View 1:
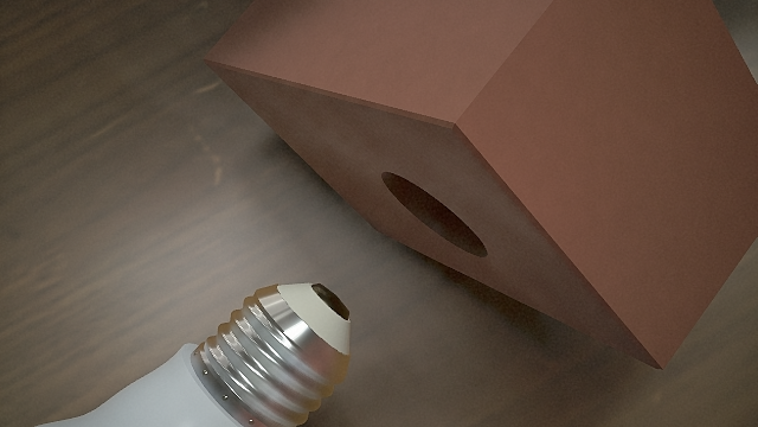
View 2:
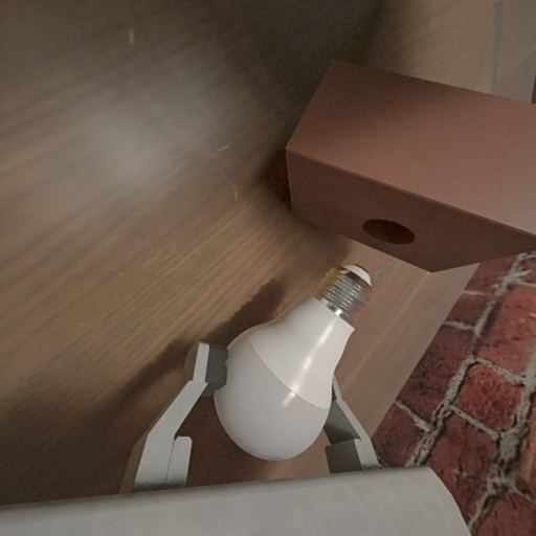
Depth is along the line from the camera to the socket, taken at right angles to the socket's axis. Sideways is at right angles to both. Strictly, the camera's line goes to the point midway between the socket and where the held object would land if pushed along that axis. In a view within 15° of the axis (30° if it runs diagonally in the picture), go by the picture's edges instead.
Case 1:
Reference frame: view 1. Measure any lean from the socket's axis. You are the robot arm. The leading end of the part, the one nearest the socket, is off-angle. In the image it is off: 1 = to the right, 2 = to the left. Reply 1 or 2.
1
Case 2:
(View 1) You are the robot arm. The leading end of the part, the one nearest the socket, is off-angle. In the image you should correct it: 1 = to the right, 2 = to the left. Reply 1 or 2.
2
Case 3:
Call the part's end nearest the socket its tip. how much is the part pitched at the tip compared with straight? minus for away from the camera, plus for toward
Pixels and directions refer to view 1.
+10°
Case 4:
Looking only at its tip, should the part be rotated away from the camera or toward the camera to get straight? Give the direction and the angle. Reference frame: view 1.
Away from the camera, 10°
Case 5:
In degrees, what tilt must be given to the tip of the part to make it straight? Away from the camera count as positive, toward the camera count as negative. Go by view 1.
+10°
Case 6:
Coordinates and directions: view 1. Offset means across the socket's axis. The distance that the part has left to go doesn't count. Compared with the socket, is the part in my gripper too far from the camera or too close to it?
It's too far from the camera.
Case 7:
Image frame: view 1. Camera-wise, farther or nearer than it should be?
Farther
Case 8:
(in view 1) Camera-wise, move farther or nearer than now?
Nearer
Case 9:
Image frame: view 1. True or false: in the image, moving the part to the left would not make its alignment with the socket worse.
False
